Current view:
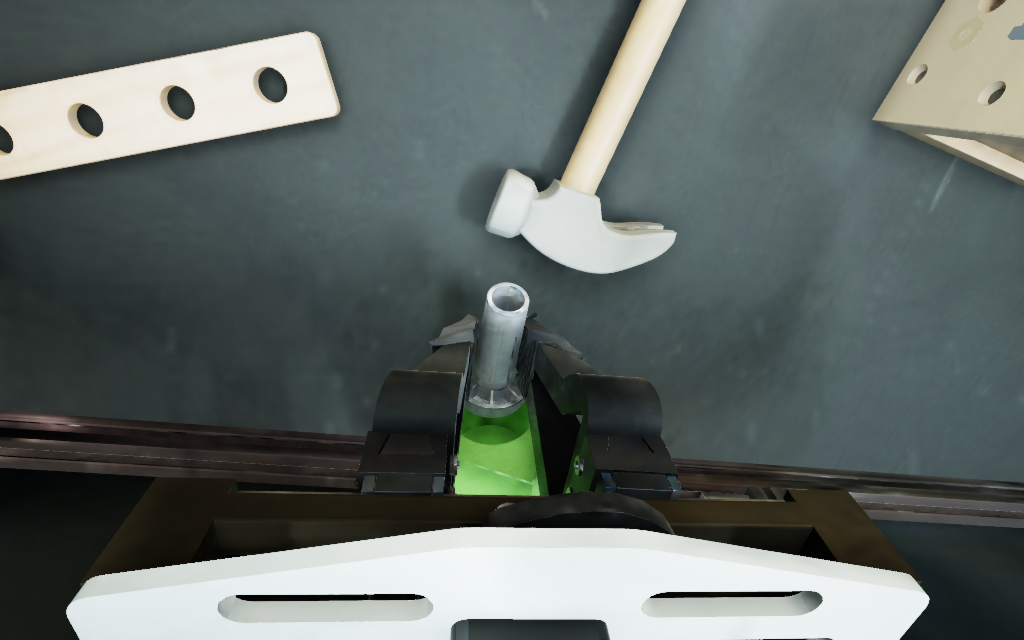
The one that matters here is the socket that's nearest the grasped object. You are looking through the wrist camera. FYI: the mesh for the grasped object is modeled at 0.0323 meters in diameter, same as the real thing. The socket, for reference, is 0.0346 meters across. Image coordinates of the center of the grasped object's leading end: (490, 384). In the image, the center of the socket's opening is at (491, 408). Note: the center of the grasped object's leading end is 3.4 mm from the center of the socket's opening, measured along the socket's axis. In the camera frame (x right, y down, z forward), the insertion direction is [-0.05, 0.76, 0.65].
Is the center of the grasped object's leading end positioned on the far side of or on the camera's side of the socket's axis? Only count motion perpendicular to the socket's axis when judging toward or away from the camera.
far side

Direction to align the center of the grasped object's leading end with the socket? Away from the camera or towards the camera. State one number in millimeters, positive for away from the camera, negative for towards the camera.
-10

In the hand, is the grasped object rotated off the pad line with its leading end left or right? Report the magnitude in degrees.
right, 0.6 degrees

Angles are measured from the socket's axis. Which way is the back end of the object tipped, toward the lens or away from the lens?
Toward the lens

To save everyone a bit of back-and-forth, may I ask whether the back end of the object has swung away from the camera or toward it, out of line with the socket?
Toward
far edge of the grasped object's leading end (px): (492, 351)
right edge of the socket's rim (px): (534, 409)
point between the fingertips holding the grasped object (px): (495, 327)
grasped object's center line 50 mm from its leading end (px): (505, 309)
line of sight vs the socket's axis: 39.3 degrees
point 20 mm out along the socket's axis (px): (493, 373)
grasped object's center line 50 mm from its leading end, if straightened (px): (494, 286)
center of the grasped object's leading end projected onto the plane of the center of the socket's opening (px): (490, 389)
